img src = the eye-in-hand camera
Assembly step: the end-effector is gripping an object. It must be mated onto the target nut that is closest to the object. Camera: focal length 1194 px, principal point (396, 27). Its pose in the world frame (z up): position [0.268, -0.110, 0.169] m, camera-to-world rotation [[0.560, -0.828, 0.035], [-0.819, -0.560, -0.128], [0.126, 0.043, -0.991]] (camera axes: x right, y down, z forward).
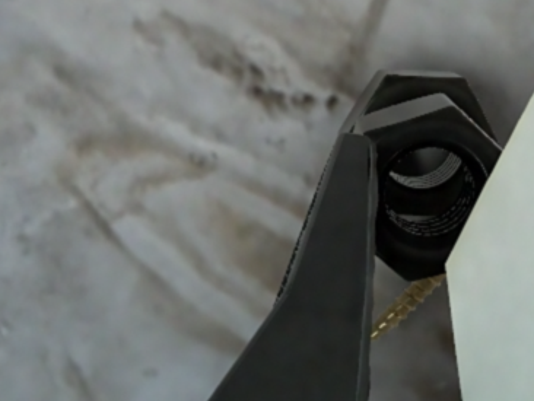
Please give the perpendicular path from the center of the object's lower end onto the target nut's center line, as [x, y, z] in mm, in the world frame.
[3.0, -0.4, 0.0]
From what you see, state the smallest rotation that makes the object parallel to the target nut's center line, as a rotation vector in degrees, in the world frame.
[-2, 4, 0]
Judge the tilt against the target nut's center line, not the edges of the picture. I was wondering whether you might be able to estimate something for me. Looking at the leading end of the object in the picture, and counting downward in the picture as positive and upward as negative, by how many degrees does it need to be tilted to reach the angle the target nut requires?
+4.1°
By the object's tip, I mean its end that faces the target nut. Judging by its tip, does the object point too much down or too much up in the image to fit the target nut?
up
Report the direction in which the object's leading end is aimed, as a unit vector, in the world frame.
[0.06, 0.03, -1.00]
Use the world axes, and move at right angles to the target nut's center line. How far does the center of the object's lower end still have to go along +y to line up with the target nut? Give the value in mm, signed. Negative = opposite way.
0
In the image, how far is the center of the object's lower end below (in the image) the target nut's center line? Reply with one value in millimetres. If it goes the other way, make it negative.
2
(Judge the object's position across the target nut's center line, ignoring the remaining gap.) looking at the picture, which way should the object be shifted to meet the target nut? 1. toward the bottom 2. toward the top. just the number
2
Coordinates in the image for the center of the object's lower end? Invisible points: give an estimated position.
(419, 174)
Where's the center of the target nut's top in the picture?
(422, 147)
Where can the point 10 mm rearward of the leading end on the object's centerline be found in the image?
(429, 193)
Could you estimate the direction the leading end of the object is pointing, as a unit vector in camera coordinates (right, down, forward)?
[-0.12, -0.11, 0.99]
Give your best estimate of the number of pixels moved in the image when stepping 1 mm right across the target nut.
6.8
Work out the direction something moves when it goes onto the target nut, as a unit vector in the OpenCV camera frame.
[-0.13, -0.04, 0.99]
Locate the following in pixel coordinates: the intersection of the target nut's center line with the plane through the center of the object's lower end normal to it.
(434, 158)
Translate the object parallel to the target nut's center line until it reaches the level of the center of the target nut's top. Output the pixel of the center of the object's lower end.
(408, 162)
